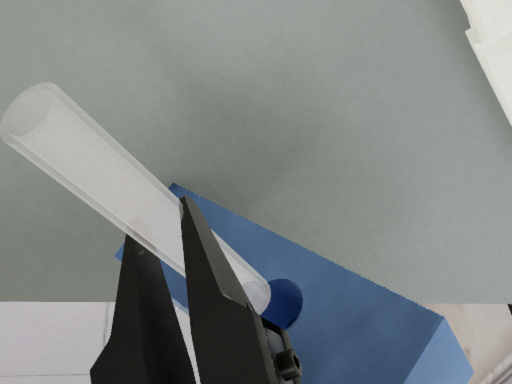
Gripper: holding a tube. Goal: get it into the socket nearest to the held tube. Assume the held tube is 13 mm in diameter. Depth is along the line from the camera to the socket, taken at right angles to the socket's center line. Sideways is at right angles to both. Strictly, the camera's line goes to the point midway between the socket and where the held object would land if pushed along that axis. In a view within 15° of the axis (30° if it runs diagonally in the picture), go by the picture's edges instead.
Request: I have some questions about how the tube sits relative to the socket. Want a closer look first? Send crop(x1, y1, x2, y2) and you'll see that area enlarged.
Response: crop(170, 234, 320, 384)
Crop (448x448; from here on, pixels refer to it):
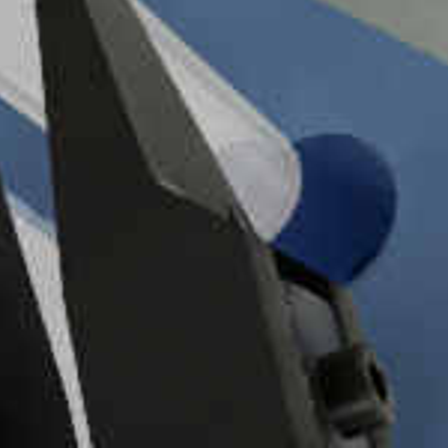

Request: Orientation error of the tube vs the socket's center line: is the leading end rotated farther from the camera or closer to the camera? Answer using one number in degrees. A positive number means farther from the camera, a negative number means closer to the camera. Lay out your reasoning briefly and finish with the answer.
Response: Leading end at (238, 188)
30 mm back along its center line: (81, 56)
If it were straight, that would be at (76, 29)
The difference has a component of 21.6 px closer to the camera
At about 8.6 px/mm, that's 21.6 / 8.6 = 2.5 mm
Its rear end leans asin(2.5 / 30) = 5° that way, so its leading end points farther from the camera
=> 5

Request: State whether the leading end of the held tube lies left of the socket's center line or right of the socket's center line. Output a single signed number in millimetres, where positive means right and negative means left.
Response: -3.4
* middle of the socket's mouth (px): (314, 213)
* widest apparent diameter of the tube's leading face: 138 px
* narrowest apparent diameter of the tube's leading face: 114 px
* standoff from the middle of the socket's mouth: 11.6 mm
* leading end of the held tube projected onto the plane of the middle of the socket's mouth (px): (291, 240)
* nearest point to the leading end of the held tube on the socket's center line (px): (263, 160)
